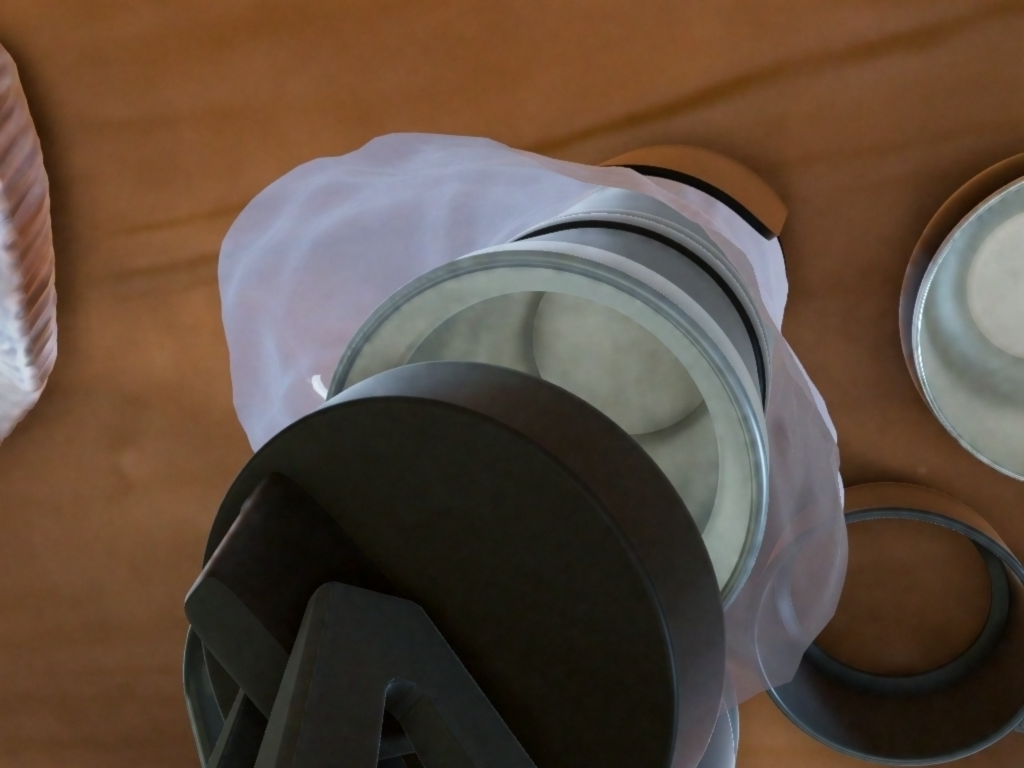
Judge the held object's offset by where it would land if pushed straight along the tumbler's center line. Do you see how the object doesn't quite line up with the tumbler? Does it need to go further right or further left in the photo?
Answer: It needs to go further right.
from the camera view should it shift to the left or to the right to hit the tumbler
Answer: to the right
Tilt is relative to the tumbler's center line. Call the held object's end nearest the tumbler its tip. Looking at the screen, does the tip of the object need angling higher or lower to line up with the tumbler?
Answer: Higher
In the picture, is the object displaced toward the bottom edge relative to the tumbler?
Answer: Yes
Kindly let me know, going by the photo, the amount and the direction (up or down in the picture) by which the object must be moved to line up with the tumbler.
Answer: Up, 16.1 mm
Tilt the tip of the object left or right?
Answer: Left
